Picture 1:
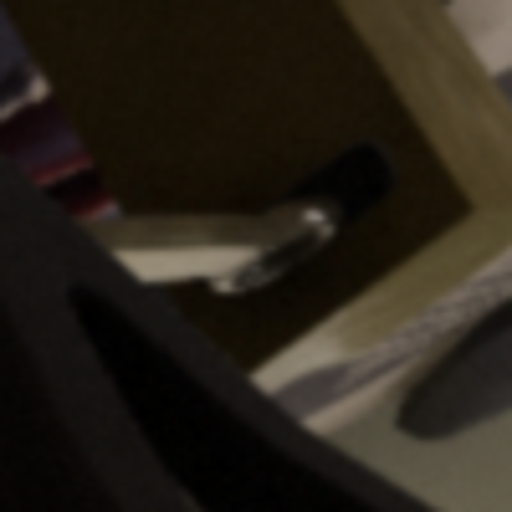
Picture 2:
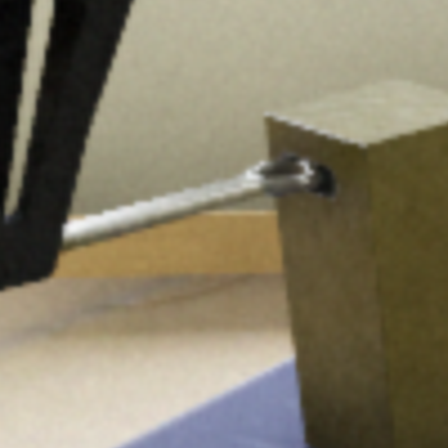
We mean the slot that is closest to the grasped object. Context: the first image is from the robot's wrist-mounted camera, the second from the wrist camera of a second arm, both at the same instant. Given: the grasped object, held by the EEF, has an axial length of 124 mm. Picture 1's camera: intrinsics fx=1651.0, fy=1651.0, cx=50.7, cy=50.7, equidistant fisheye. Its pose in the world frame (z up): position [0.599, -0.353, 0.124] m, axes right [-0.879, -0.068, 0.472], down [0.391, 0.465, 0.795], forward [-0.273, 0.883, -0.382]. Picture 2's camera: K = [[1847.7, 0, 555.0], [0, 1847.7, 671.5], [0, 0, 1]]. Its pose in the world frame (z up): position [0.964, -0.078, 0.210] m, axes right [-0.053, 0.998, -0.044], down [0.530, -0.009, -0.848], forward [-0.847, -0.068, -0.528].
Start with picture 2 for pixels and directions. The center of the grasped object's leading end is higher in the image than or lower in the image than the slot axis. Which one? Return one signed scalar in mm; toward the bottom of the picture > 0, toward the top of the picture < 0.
-1.4
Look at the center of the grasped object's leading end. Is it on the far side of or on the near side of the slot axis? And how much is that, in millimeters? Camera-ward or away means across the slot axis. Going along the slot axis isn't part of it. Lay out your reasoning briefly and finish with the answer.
Picture 2: leading end at (313,168), slot at (308,176)
Picture 1: leading end at (306,242), slot at (318,207)
Let g be the gap along the axis, d the offset away from picture 2's camera, and s the offset downward in picture 2
s ≈ -1.4 mm
In picture 2 it looks -1.7 mm out along the axis: 0.85 g + 0.52 d = -1.7
In picture 1 it looks 1.7 mm out along the axis: 0.43 g - 0.57 d + 0.7 s = 1.7
Solving: g = 0.6 mm, d = -4.2 mm
So: 4.2 mm to the near side
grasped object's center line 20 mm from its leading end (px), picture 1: (231,246)
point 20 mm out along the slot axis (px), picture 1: (242,211)
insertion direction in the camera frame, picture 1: [0.57, 0.06, 0.82]
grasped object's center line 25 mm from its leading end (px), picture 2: (225,192)
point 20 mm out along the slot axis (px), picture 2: (239,195)
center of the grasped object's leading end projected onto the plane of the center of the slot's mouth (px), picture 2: (316,167)
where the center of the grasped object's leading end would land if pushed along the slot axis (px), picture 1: (308,241)
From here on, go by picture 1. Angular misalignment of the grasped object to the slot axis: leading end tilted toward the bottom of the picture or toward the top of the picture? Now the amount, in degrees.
1° down
